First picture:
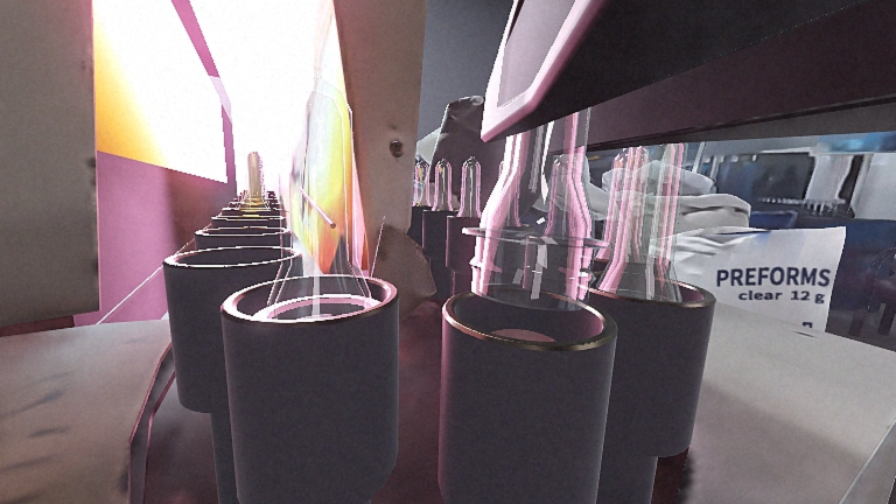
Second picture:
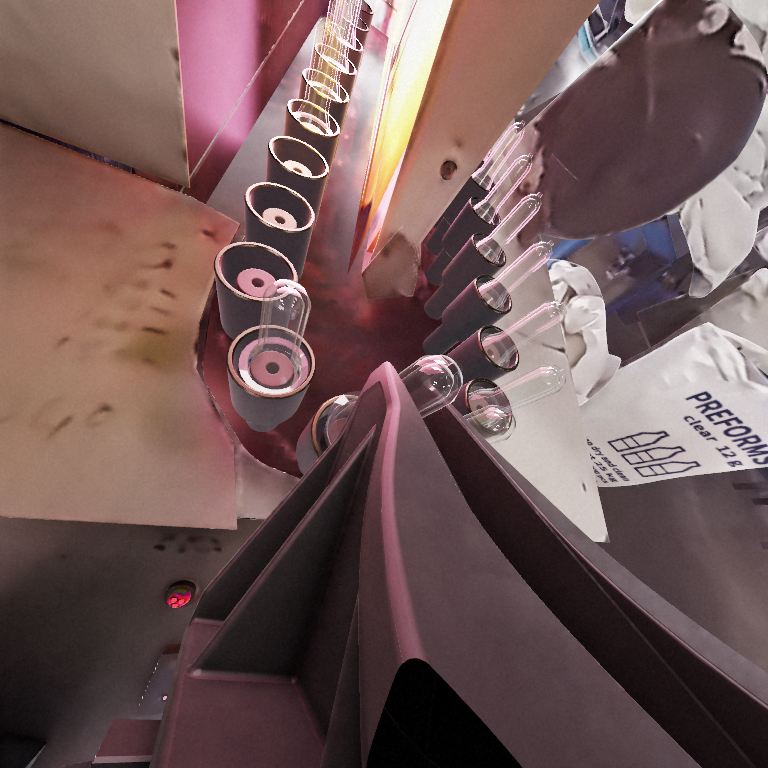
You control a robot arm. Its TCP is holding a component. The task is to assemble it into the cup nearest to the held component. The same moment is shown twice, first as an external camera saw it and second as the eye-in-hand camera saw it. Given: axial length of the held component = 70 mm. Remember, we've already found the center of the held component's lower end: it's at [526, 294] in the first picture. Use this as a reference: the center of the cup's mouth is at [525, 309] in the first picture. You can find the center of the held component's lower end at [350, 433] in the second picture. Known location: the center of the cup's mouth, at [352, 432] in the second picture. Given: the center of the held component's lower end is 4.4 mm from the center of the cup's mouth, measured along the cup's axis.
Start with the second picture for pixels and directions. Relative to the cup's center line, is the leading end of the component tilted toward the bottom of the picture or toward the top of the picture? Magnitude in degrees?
1 deg down
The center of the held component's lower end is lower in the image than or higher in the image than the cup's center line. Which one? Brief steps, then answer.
Leading end at [350, 433], cup at [352, 432]
Gap along the axis ≈ 4.4 mm
Pushed straight in, it lands at [347, 436]
Its miss has a component of 4.4 px toward the bottom of the picture
Scale that way ≈ 2.06 px/mm
Offset = 4.4 / 2.06 = 2.1 mm
Answer: lower
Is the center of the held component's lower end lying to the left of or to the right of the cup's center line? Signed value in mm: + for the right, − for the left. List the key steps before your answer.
Leading end at [350, 433], cup at [352, 432]
Gap along the axis ≈ 4.4 mm
Pushed straight in, it lands at [347, 436]
Its miss has a component of 4.5 px to the left
Scale that way ≈ 2.02 px/mm
Offset = 4.5 / 2.02 = 2.2 mm
Answer: -2.2
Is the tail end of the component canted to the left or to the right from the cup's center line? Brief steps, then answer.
Leading end at [350, 433]
50 mm back along its center line: [413, 394]
If it were straight, that would be at [401, 395]
The difference has a component of 12.7 px to the right
At about 2.83 px/mm, that's 12.7 / 2.83 = 4.5 mm
Its tail end leans asin(4.5 / 50) = 5° that way, so its leading end points to the left
Answer: right
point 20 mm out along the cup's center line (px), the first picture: [531, 224]
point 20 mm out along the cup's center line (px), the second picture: [367, 420]
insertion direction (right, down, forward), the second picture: [-0.42, 0.39, 0.82]
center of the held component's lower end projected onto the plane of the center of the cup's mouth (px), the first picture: [525, 313]
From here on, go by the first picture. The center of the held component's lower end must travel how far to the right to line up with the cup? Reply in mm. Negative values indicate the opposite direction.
-0.1
